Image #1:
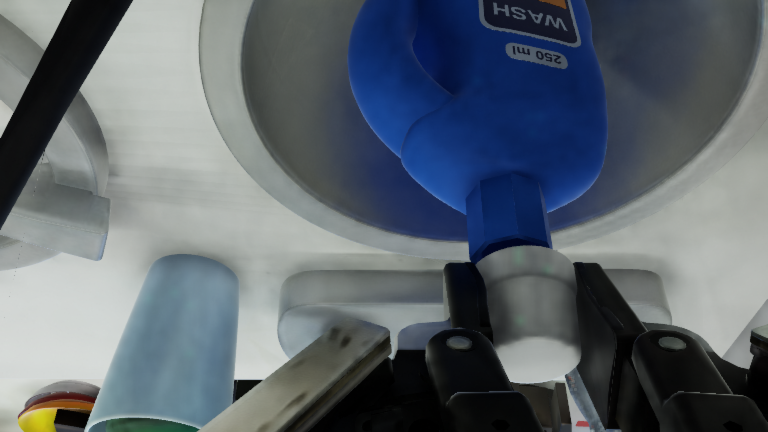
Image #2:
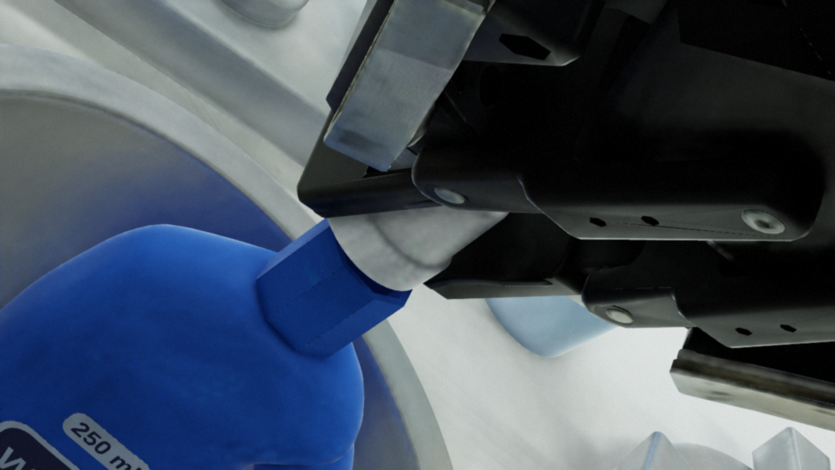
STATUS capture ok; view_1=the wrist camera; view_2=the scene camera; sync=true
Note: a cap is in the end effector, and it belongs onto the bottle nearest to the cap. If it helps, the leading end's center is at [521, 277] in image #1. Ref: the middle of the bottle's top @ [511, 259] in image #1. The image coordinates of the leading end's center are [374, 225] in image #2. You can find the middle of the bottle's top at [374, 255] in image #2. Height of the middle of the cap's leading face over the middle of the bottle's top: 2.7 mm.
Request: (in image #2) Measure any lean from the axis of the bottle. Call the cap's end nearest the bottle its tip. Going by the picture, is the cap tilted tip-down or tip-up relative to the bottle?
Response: tip-up

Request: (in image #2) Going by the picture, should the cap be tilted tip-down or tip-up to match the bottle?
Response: tip-down

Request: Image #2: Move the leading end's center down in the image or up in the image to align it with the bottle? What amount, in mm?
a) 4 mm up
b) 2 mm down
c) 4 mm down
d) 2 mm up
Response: c

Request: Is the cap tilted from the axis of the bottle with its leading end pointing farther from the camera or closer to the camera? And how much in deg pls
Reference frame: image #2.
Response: 1 deg farther
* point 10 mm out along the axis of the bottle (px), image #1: [516, 295]
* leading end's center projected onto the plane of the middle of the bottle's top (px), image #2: [363, 233]
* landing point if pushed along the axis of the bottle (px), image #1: [520, 268]
